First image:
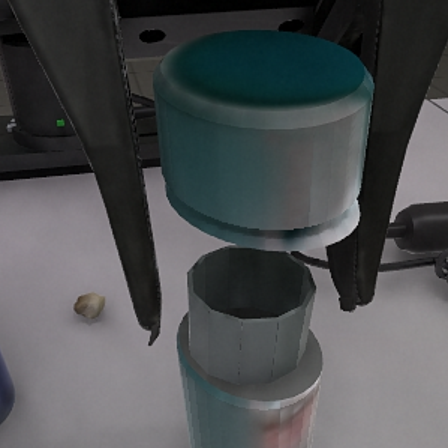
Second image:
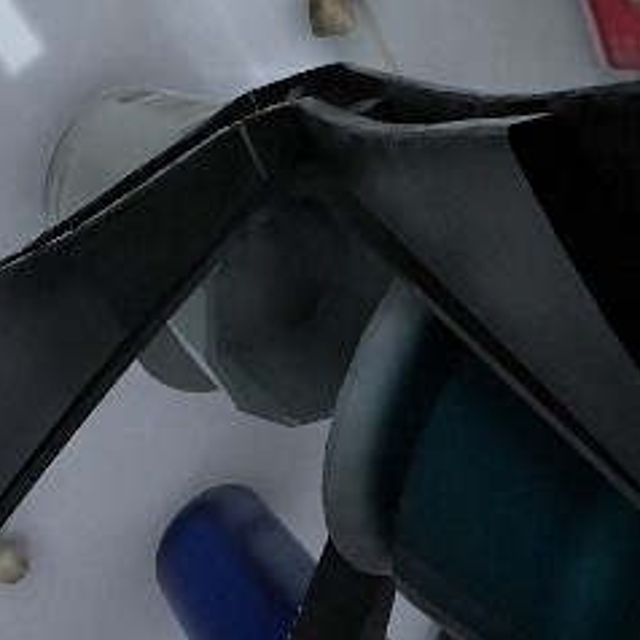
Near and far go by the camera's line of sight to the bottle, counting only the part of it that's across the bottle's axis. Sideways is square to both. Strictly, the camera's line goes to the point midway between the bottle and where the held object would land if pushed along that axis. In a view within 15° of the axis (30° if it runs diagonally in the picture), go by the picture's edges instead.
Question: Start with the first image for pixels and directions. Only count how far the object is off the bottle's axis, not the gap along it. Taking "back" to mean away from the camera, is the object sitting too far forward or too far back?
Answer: too far forward
